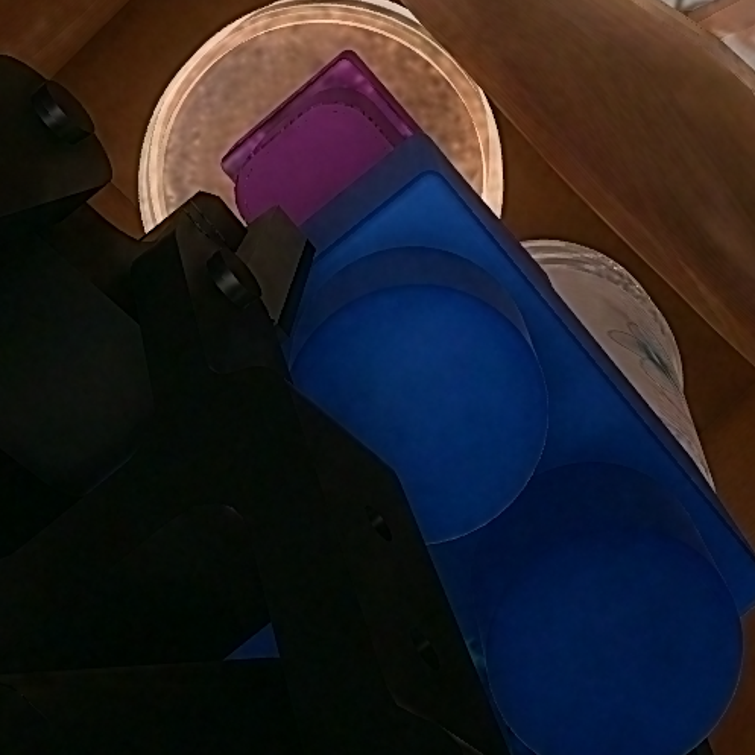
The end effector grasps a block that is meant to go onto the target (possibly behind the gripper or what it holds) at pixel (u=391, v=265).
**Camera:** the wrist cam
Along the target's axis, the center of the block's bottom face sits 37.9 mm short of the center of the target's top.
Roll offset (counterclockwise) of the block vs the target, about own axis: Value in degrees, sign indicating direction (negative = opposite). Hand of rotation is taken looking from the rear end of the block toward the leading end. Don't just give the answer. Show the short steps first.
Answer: Across its leading end, its midline runs from [212, 583] to [563, 300]
Matched to the target, that would run from [216, 588] to [559, 296]
So it's rolled about 1° clockwise
Answer: -1

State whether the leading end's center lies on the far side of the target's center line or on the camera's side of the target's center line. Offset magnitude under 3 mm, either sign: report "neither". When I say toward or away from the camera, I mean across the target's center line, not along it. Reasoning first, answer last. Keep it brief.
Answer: Leading end at [387, 442], target at [391, 265]
Gap along the axis ≈ 37.9 mm
Pushed straight on, it lands at [389, 353]
Its miss has a component of 88.4 px away from the camera
Scale that way ≈ 5.81 px/mm
Offset = 88.4 / 5.81 = 15.2 mm
Answer: far side

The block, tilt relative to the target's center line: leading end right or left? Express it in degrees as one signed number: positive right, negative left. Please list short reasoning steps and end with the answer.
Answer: Leading end at [387, 442]
10 mm back along its center line: [388, 470]
If it were straight, that would be at [387, 472]
The difference has a component of 1.2 px right
At about 7.69 px/mm, that's 1.2 / 7.69 = 0.2 mm
Its rear end leans asin(0.2 / 10) = 1° that way, so its leading end points left
Answer: -1

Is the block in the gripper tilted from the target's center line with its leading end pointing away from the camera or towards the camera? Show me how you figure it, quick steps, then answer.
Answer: If it were straight, the block would be seen about 22° from end-on
It's seen about 21° from end-on
Its rear end leans 22 - 21 = 1° towards the camera, so its leading end points away from the camera
Answer: away

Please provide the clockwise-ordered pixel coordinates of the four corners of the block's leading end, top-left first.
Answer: [63, 415], [421, 126], [699, 467], [355, 745]

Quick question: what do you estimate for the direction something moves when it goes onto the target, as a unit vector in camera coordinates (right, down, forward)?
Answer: [-0.05, -0.11, 0.99]

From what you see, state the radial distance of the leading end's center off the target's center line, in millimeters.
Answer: 15.2
